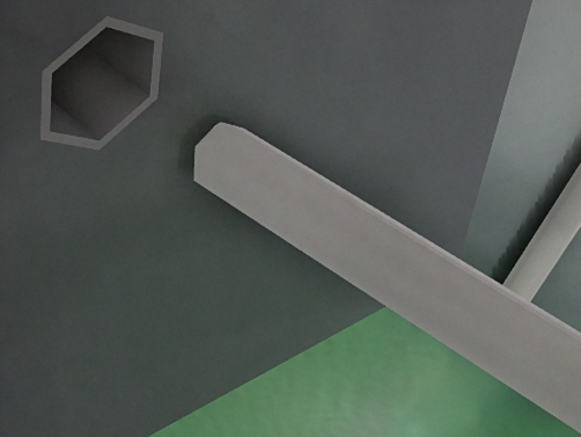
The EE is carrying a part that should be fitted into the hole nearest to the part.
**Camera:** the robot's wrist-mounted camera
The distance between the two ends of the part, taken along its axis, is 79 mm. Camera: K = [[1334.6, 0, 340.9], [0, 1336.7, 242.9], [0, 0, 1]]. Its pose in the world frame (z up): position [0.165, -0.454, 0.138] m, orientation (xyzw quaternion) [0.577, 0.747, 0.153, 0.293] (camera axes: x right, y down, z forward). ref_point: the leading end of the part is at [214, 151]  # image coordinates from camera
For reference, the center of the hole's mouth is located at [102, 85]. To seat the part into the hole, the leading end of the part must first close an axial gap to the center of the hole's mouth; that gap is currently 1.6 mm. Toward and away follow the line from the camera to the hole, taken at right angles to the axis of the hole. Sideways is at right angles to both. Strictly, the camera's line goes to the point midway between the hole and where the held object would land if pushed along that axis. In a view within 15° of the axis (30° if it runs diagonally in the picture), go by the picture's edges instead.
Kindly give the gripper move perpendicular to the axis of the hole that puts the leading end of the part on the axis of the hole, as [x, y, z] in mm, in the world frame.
[-5.7, -3.5, 6.0]

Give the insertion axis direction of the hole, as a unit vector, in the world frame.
[0.00, -0.86, -0.51]

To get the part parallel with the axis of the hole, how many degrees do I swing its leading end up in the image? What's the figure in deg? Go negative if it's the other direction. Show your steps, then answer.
Leading end at [214, 151]
20 mm back along its center line: [489, 324]
If it were straight, that would be at [474, 354]
The difference has a component of 32.9 px up in the image
At about 20.34 px/mm, that's 32.9 / 20.34 = 1.6 mm
Its tail end leans asin(1.6 / 20) = 5° that way, so its leading end points down in the image
Answer: +5

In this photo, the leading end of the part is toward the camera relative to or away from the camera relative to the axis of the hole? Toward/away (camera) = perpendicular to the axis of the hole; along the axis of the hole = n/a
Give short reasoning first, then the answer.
Leading end at [214, 151], hole at [102, 85]
Gap along the axis ≈ 1.6 mm
Pushed straight in, it lands at [196, 137]
Its miss has a component of 105.6 px away from the camera
Scale that way ≈ 11.76 px/mm
Offset = 105.6 / 11.76 = 9.0 mm
Answer: away

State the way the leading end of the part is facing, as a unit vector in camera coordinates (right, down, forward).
[-0.72, -0.46, 0.51]

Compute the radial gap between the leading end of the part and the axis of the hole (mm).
9.0 mm
